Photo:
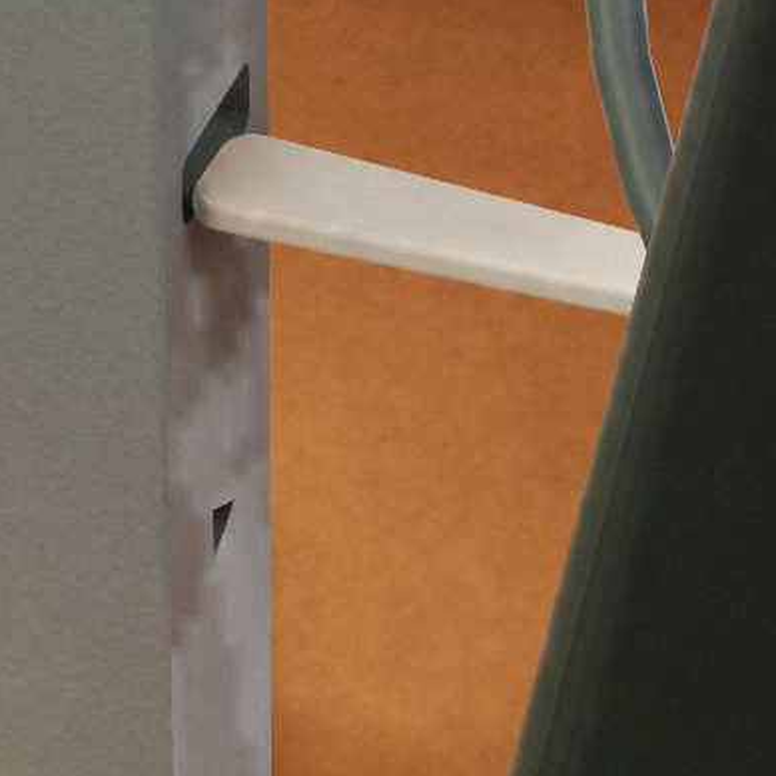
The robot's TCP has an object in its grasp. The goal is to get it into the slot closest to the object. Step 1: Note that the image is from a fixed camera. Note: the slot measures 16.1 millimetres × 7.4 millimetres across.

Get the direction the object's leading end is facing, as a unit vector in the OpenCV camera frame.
[-0.91, -0.22, 0.36]
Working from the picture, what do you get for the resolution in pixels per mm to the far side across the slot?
3.3
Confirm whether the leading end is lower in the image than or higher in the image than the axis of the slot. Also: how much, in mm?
lower, 3 mm
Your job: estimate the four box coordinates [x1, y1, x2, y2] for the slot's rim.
[181, 56, 249, 231]
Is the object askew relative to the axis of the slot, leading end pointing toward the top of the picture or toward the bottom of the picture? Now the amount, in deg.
0 degrees
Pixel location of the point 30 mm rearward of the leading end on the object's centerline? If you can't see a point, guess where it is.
(534,251)
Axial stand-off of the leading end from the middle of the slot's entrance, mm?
0 mm
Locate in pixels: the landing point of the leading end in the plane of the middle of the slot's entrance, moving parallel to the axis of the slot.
(206,174)
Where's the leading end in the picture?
(208,174)
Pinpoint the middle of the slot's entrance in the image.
(216,143)
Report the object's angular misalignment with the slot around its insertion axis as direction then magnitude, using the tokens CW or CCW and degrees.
CW 3
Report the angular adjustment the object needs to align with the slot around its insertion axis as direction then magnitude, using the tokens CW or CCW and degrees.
CCW 3
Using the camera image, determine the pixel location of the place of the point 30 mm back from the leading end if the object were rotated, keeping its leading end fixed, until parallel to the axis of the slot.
(536,252)
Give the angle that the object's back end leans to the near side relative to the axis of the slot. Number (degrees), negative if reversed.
1
